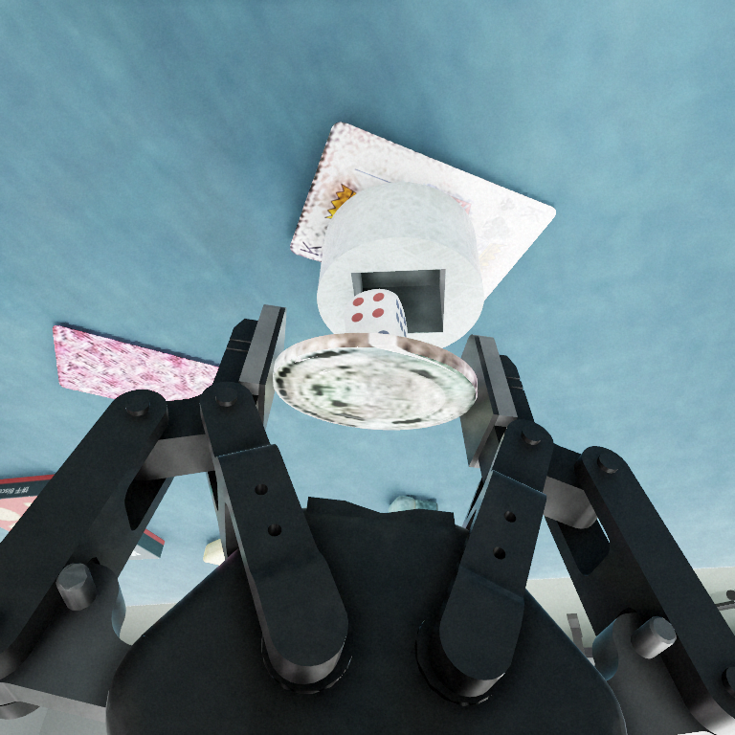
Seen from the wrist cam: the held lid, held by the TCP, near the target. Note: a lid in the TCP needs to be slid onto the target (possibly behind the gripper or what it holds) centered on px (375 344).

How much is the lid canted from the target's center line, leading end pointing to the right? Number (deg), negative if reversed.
2.3
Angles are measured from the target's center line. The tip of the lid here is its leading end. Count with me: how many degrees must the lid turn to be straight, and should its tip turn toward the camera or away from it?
11.4 degrees, away from the camera.
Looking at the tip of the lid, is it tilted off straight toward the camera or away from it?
Toward
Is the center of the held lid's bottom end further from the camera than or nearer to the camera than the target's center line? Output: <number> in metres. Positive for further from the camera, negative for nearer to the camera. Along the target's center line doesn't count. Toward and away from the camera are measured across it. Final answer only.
-0.005
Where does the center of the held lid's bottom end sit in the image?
(374, 384)
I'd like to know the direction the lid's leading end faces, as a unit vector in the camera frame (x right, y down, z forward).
[0.08, -0.89, 0.44]
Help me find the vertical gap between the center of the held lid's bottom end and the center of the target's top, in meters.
0.020 m
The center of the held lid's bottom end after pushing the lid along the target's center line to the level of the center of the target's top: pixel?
(376, 334)
